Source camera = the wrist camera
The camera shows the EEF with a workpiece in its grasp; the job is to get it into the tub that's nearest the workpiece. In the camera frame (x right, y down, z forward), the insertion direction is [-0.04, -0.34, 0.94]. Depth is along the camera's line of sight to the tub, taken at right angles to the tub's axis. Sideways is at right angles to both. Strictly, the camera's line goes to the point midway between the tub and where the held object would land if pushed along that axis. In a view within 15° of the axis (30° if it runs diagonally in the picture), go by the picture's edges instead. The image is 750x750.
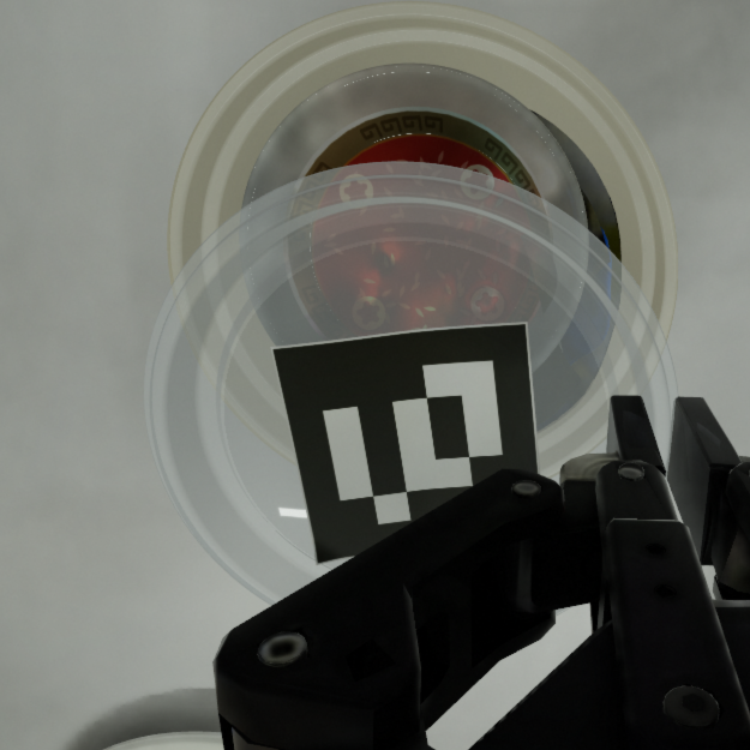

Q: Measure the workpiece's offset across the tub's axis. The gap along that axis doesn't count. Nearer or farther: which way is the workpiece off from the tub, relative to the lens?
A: Farther
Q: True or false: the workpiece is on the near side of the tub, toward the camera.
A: False
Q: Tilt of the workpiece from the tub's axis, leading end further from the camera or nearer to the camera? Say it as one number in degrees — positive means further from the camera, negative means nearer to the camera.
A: -1.3
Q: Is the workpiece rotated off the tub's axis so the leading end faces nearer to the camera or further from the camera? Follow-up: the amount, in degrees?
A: 1.3 deg nearer
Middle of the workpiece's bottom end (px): (421, 424)
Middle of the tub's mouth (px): (427, 283)
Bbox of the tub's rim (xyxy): [182, 20, 663, 497]
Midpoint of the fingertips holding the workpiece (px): (652, 435)
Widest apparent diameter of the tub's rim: 495 px
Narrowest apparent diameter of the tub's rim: 467 px
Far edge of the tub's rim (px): (344, 481)
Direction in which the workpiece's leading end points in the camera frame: [-0.04, -0.36, 0.93]
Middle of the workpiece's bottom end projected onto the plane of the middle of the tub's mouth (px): (422, 420)
